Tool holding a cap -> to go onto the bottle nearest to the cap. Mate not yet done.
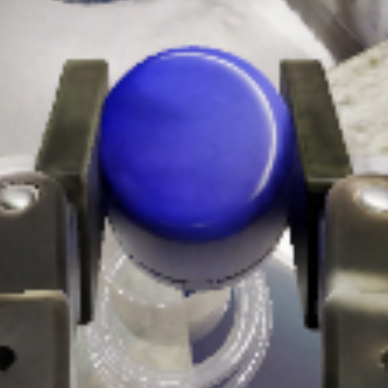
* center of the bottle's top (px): [164, 235]
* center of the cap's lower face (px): [198, 191]
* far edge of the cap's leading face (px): [186, 104]
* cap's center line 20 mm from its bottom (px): [193, 138]
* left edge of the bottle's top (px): [89, 245]
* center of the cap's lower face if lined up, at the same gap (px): [160, 207]
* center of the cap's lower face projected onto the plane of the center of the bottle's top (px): [200, 219]

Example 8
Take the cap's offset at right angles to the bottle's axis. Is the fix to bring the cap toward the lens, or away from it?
Toward the lens, 1.9 mm.

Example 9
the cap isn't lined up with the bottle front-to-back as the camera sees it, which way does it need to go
forward, toward the camera

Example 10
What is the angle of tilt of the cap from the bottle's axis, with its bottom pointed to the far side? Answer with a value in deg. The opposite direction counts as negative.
10

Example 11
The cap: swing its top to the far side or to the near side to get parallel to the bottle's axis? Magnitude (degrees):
far side, 10°
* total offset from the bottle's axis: 6.7 mm
